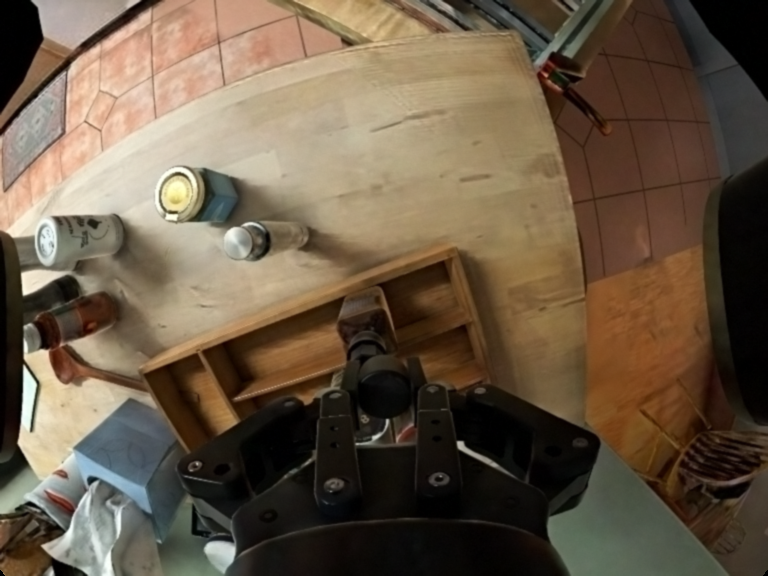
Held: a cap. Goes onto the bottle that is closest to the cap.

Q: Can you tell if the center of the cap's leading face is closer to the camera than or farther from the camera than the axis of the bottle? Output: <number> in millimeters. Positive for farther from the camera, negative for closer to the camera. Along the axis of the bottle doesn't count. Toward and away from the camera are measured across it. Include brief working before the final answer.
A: Leading end at [383, 377], bottle at [367, 370]
Gap along the axis ≈ 17.2 mm
Pushed straight on, it lands at [382, 364]
Its miss has a component of 6.0 px closer to the camera
Scale that way ≈ 1.57 px/mm
Offset = 6.0 / 1.57 = 3.8 mm
So: -3.8
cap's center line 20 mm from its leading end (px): [384, 395]
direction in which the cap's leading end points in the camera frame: [-0.03, -0.18, 0.98]
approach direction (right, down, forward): [-0.04, -0.19, 0.98]
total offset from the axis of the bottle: 9.7 mm
